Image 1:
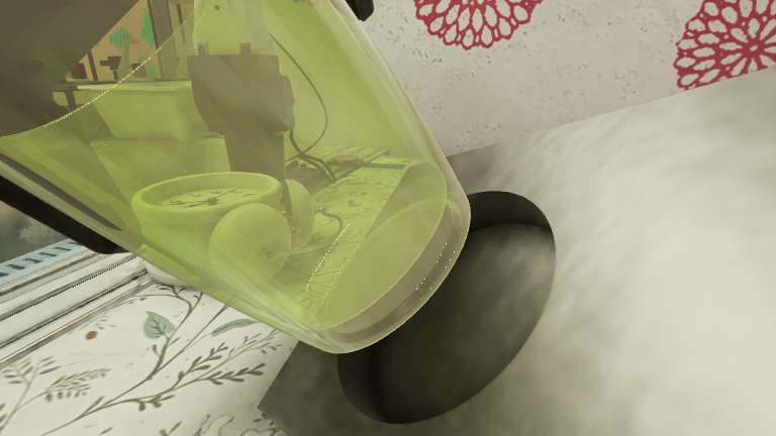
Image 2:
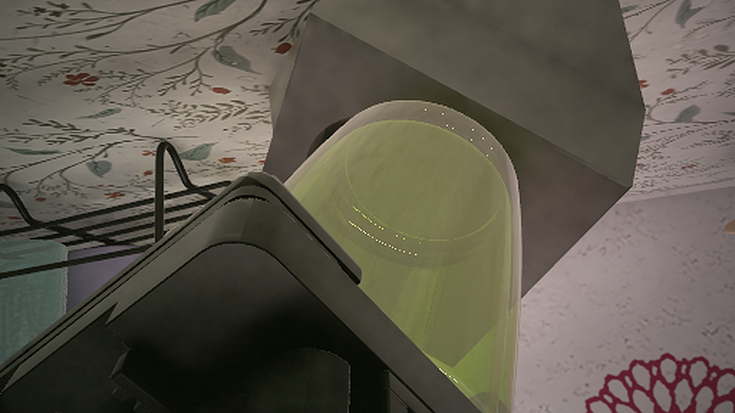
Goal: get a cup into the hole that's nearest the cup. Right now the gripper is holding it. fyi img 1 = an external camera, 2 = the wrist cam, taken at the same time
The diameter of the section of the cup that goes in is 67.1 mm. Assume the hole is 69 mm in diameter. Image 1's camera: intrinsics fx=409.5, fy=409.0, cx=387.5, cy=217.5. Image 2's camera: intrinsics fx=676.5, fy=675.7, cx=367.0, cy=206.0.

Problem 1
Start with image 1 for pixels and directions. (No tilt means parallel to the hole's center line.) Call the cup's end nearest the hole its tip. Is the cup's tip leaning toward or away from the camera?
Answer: It's leaning toward the camera.
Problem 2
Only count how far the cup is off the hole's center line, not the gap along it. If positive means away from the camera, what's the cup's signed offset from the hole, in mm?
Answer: +18.5 mm
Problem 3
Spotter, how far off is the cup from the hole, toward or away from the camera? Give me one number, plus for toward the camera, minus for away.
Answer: -18.5 mm
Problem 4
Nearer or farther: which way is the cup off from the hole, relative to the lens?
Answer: Farther
